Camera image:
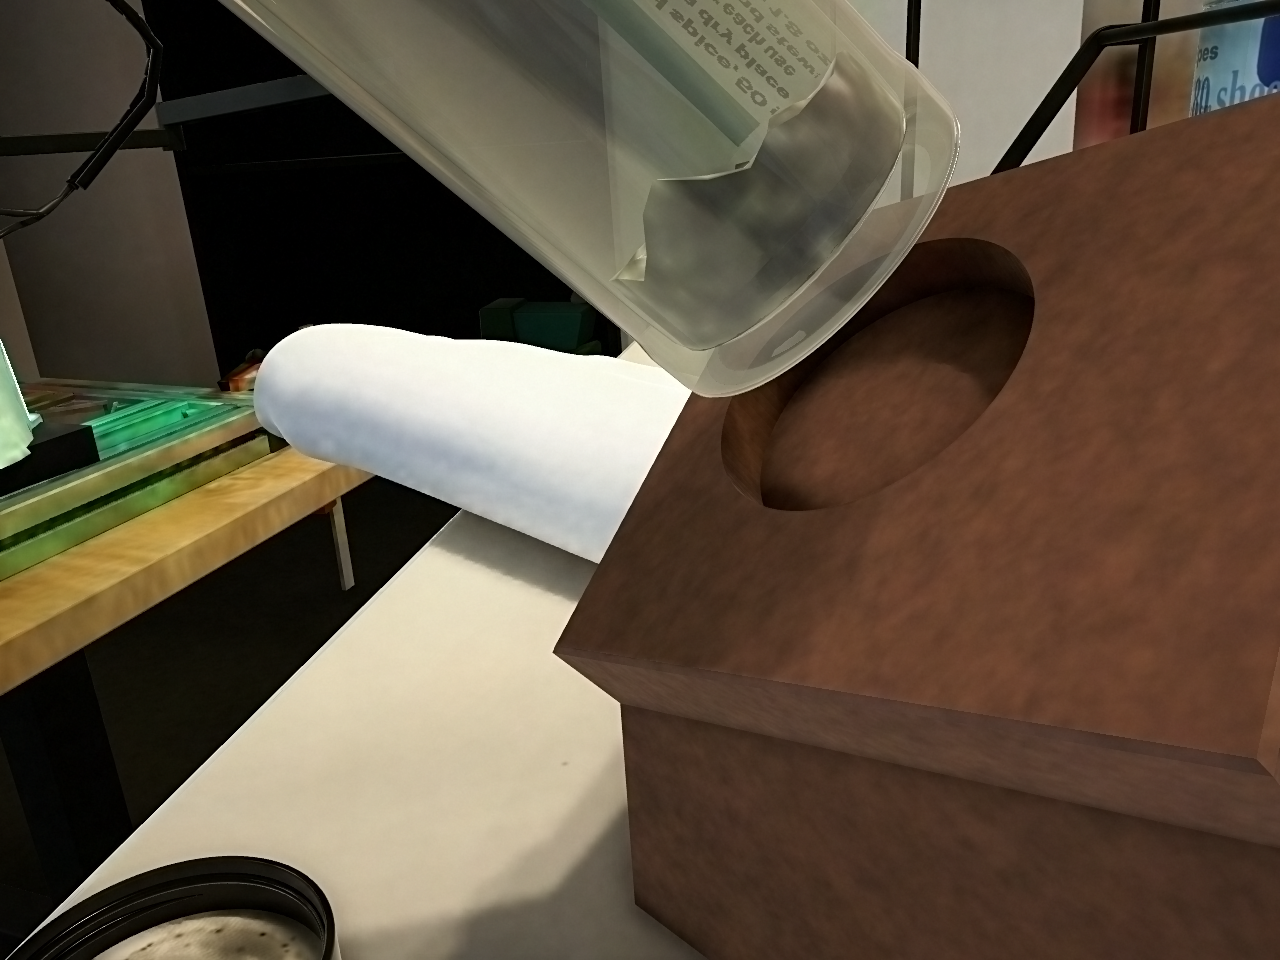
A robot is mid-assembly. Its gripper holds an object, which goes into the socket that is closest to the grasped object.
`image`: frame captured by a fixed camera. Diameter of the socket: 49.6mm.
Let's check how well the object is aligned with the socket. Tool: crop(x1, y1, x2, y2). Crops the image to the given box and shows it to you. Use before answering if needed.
crop(490, 0, 1280, 790)
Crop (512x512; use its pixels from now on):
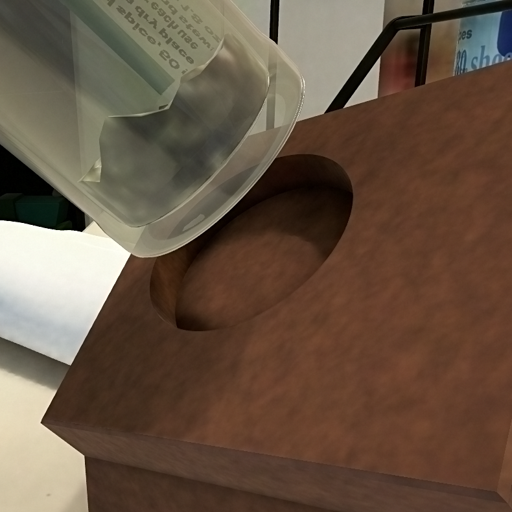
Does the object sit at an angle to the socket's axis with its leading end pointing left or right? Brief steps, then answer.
Leading end at (211, 166)
30 mm back along its center line: (101, 64)
If it were straight, that would be at (121, 50)
The difference has a component of 24.5 px left
At about 5.63 px/mm, that's 24.5 / 5.63 = 4.4 mm
Its back end leans asin(4.4 / 30) = 8° that way, so its leading end points right
=> Right
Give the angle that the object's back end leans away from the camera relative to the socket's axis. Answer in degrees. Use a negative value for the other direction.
+8
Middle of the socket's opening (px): (241, 238)
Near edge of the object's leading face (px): (240, 204)
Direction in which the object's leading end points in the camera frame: [0.75, 0.56, 0.35]
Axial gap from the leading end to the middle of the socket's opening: 18.1 mm
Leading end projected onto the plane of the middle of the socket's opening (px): (256, 225)
